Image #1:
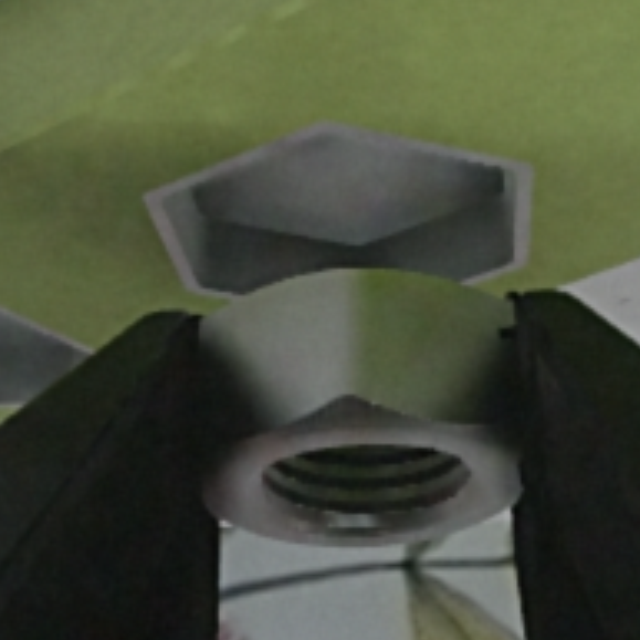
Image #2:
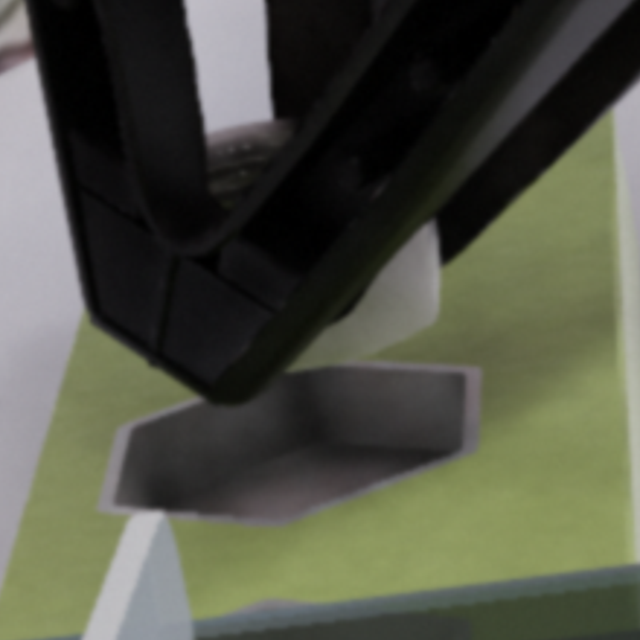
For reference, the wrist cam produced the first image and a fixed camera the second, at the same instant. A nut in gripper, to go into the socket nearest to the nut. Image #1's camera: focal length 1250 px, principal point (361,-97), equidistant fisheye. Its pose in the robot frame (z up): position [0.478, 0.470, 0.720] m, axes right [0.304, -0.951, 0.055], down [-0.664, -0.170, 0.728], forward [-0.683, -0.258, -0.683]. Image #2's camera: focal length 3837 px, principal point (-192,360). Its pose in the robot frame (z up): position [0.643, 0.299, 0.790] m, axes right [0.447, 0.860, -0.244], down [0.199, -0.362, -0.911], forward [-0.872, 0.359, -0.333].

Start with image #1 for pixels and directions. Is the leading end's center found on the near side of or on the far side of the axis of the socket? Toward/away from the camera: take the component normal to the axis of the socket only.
near side
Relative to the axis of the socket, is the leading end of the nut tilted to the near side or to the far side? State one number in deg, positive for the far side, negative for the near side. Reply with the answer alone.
7
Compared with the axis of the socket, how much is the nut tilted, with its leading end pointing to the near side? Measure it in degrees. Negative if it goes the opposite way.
-7
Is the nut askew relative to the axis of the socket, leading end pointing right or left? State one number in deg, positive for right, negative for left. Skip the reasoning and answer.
1
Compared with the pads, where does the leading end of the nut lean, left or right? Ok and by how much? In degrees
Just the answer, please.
0°
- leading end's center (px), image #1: (358,348)
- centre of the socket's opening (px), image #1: (347,235)
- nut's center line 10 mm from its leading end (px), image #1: (363,468)
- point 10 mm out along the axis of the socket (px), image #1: (353,347)
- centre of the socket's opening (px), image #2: (291,438)
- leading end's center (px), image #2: (290,312)
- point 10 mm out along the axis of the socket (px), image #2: (266,324)
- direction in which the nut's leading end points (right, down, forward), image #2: [0.15, 0.90, 0.40]
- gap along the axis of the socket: 11.4 mm
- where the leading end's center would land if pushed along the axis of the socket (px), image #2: (319,443)
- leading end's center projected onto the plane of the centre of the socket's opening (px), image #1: (350,217)
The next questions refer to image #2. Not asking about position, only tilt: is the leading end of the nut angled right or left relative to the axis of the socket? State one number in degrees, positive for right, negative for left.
-5
